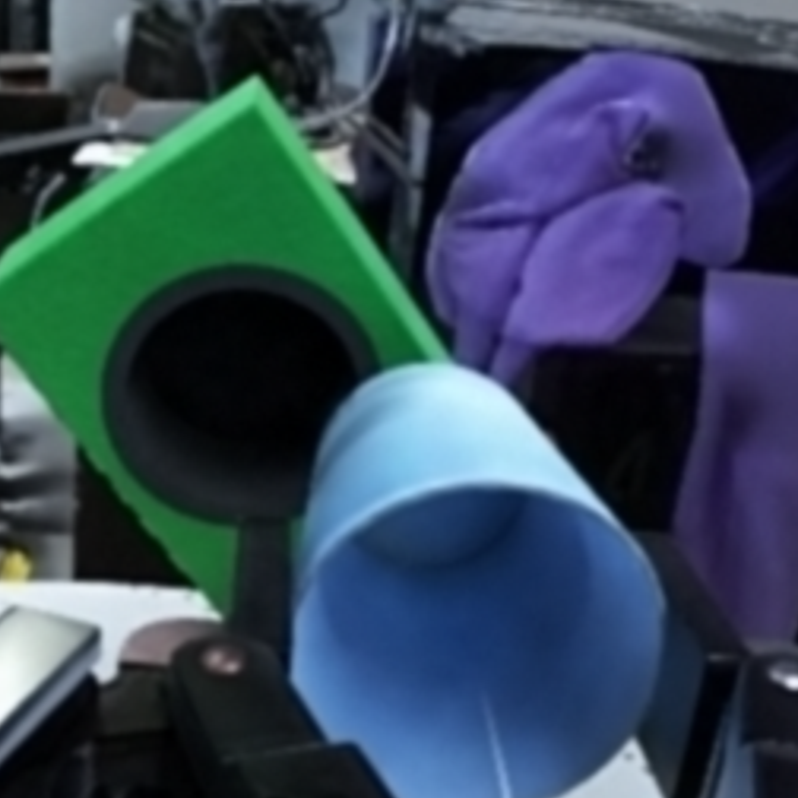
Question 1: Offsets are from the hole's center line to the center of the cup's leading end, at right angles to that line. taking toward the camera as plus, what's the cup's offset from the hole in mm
-5 mm
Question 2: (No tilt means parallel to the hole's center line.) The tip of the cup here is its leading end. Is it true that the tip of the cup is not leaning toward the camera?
Yes
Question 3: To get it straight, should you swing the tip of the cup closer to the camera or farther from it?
closer
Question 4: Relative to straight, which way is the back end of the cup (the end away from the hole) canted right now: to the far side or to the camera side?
Camera side
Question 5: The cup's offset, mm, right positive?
32 mm
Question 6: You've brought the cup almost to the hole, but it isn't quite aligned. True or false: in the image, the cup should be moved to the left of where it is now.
True
